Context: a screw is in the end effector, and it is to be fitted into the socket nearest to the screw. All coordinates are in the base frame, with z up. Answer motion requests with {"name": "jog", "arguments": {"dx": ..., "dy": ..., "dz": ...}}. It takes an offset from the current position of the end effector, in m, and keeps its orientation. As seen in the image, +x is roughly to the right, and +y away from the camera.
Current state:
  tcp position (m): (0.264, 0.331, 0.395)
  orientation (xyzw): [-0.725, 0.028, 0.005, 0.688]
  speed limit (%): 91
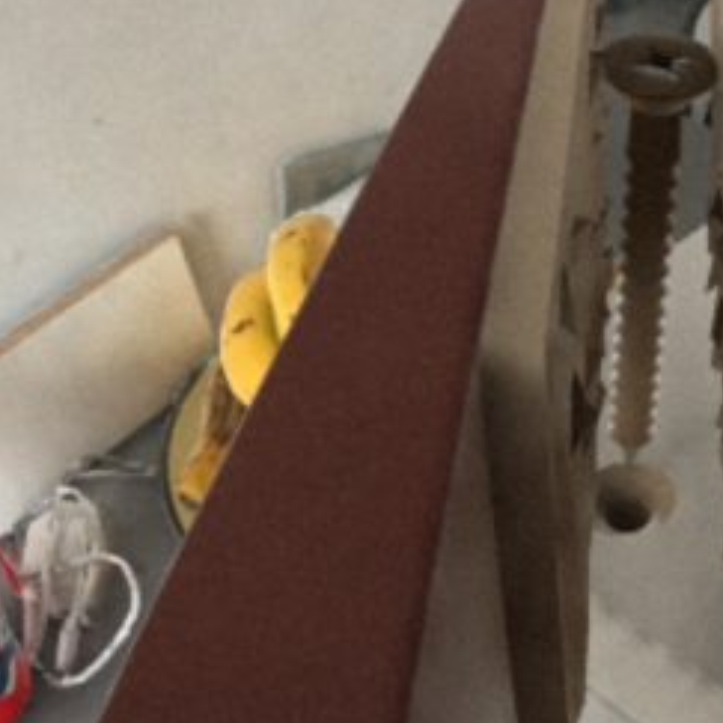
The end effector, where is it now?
(0.264, 0.331, 0.395)
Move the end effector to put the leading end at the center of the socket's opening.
{"name": "jog", "arguments": {"dx": 0.000, "dy": -0.002, "dz": -0.001}}
